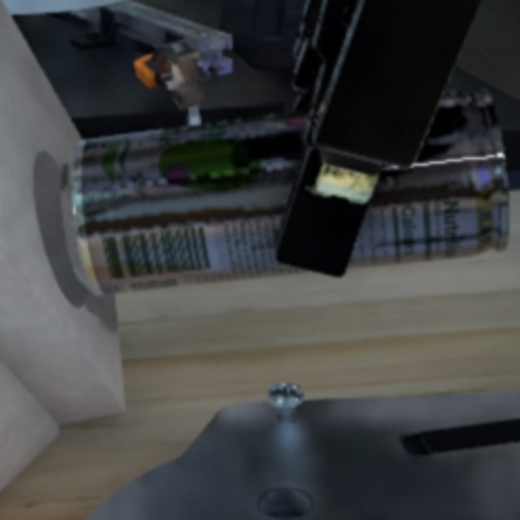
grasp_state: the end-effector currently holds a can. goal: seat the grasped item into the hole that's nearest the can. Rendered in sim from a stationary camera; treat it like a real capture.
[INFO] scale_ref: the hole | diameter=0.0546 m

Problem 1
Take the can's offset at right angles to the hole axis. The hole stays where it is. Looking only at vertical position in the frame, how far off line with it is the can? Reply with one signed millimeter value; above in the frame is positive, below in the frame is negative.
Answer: +2 mm
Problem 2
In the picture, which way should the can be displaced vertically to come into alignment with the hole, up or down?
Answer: Down
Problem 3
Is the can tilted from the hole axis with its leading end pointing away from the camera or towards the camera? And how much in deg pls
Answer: Towards, 2.2°
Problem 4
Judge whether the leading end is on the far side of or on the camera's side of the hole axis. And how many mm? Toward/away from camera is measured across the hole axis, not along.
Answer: Hard to tell from this view: probably between 0 mm and 12 mm to the far side. A closer look or another angle would help.
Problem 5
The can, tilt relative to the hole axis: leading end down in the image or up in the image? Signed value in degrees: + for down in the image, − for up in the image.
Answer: -6.9
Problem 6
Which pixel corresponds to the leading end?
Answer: [76, 219]
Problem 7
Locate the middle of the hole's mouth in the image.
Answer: [61, 229]
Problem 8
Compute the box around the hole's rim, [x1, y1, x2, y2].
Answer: [32, 151, 88, 308]
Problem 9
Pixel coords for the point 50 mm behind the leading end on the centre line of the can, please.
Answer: [223, 202]
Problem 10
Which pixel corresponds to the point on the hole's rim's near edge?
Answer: [40, 234]
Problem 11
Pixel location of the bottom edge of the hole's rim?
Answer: [81, 307]
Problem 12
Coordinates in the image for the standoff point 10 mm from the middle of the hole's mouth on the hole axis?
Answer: [89, 222]
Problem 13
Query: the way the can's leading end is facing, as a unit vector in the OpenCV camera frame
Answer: [-0.97, 0.11, 0.23]
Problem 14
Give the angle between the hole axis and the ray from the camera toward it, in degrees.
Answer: 75.3°
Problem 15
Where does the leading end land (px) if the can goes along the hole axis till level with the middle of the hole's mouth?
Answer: [62, 223]
